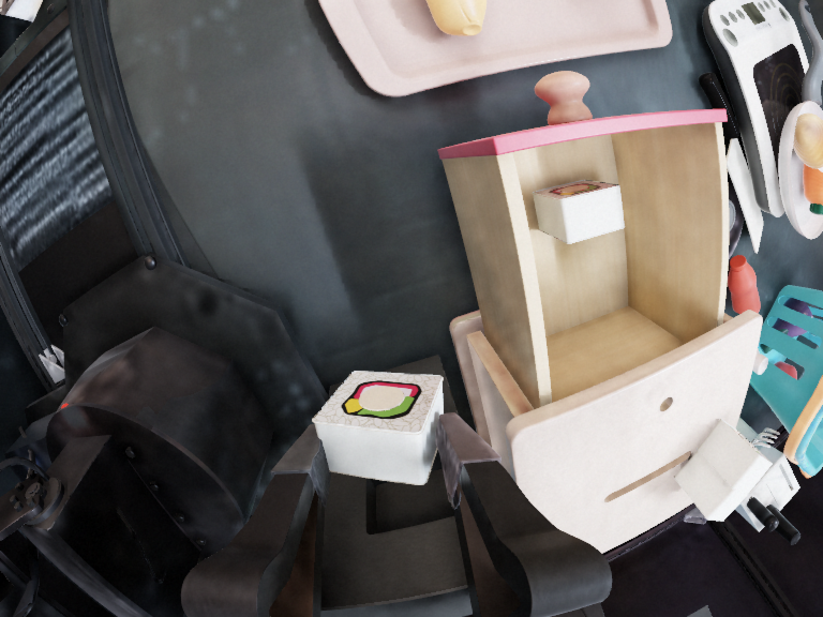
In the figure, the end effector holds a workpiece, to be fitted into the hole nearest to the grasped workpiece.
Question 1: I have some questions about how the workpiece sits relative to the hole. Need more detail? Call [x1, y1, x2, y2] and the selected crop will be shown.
[290, 310, 520, 540]
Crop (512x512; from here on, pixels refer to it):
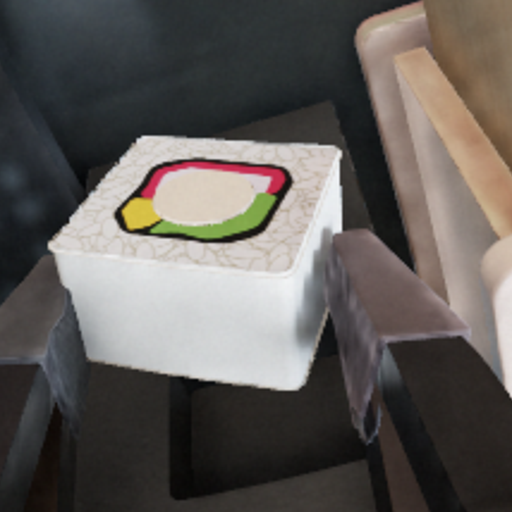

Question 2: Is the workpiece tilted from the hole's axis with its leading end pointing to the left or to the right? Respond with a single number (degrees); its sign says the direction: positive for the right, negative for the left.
-13

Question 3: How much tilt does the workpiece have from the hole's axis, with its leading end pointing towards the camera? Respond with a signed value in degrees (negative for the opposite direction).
2

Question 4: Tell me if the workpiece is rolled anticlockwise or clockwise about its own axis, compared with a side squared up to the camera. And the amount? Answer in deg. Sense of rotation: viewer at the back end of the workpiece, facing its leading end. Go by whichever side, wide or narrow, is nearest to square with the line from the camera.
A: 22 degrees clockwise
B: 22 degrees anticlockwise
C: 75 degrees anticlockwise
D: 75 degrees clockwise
A

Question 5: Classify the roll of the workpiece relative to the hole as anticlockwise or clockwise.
clockwise
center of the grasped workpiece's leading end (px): [218, 304]
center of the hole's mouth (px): [264, 401]
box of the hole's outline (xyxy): [168, 307, 382, 502]
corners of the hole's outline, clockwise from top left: [168, 353], [346, 307], [382, 454], [169, 502]
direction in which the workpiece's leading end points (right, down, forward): [0.08, 0.95, 0.30]

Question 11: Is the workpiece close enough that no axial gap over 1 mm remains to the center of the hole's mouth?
no
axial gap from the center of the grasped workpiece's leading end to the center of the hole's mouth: 27.4 mm
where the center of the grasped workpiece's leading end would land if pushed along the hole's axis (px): [264, 400]
